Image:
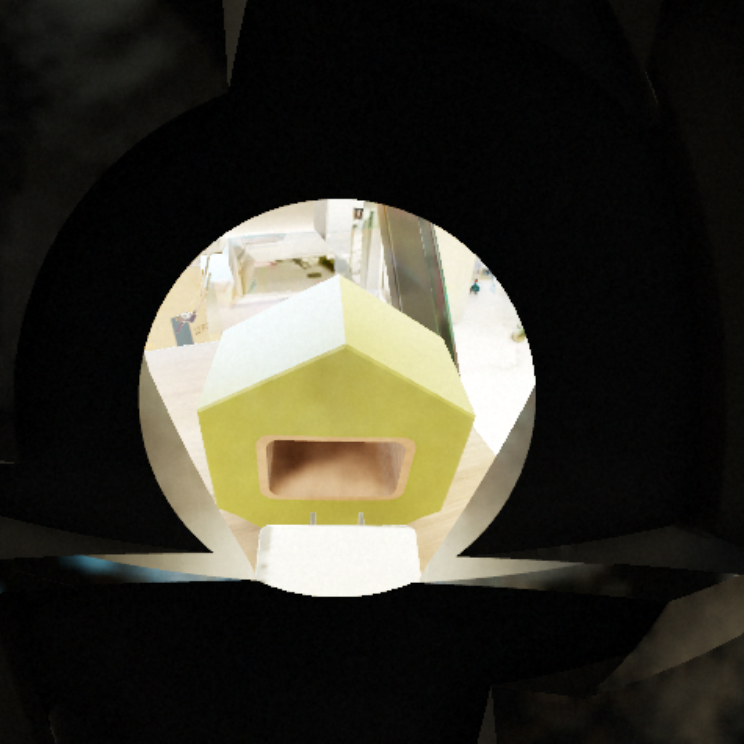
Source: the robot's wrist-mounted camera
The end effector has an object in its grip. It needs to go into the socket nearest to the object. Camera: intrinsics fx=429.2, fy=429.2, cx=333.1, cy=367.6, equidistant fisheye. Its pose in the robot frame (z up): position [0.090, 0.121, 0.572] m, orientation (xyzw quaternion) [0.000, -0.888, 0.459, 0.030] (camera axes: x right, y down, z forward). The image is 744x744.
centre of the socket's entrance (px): (334, 471)
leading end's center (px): (336, 517)
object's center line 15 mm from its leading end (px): (337, 567)
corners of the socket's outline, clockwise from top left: (265, 439), (407, 442), (394, 497), (269, 495)
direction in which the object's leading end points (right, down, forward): [-0.01, -0.63, 0.78]
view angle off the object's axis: 59°
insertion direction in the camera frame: [-0.03, -0.58, 0.82]
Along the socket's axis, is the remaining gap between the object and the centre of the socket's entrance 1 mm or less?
no
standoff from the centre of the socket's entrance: 16.5 mm
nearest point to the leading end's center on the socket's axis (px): (336, 517)
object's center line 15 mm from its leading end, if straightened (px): (338, 566)
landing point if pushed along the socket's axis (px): (335, 472)
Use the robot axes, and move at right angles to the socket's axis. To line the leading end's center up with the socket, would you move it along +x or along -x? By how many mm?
0.2 mm +x
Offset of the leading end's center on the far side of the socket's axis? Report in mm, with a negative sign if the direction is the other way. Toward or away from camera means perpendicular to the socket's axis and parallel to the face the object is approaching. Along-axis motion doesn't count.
0.4
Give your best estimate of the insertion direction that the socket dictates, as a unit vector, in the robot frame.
[0.00, -1.00, 0.00]
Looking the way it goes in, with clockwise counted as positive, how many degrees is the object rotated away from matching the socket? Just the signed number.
-2
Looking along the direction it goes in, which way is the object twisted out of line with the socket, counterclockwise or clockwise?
It's twisted 2° counterclockwise out of line.
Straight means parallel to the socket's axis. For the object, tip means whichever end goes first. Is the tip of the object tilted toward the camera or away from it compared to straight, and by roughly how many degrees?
Toward the camera, 4°
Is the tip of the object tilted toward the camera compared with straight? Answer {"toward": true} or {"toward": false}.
{"toward": true}
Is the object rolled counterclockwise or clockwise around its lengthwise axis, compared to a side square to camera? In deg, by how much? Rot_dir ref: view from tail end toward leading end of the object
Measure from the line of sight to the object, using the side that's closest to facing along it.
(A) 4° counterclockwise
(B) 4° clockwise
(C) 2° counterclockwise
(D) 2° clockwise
D
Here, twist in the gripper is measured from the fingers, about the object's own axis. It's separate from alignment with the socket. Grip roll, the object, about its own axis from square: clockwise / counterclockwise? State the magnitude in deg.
1° clockwise
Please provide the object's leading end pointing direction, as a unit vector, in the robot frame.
[-0.02, -1.00, 0.06]
